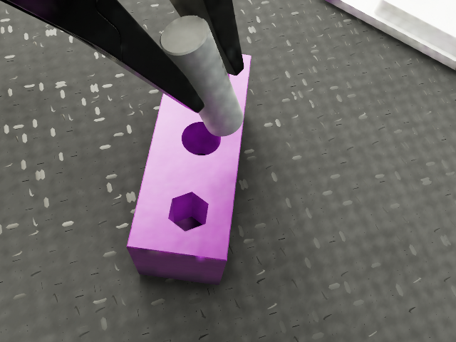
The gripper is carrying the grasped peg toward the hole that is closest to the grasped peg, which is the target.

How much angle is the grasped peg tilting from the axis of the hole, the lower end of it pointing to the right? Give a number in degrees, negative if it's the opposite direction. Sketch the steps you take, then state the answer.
Lower end at [224, 120]
30 mm back along its center line: [202, 73]
If it were straight, that would be at [231, 71]
The difference has a component of 28.6 px to the left
At about 2.9 px/mm, that's 28.6 / 2.9 = 9.9 mm
Its upper end leans asin(9.9 / 30) = 19° that way, so its lower end points to the right
Answer: 19
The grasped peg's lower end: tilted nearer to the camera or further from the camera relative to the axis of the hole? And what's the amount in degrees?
further, 1 degree
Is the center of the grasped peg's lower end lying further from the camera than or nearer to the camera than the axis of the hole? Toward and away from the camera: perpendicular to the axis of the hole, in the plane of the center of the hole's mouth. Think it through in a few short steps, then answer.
Lower end at [224, 120], hole at [201, 138]
Gap along the axis ≈ 17.6 mm
Pushed straight in, it lands at [221, 142]
Its miss has a component of 2.0 px nearer to the camera
Scale that way ≈ 1.92 px/mm
Offset = 2.0 / 1.92 = 1.0 mm
Answer: nearer
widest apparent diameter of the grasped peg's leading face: 39 px
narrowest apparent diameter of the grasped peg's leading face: 32 px
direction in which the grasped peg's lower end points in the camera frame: [0.25, 0.43, 0.87]
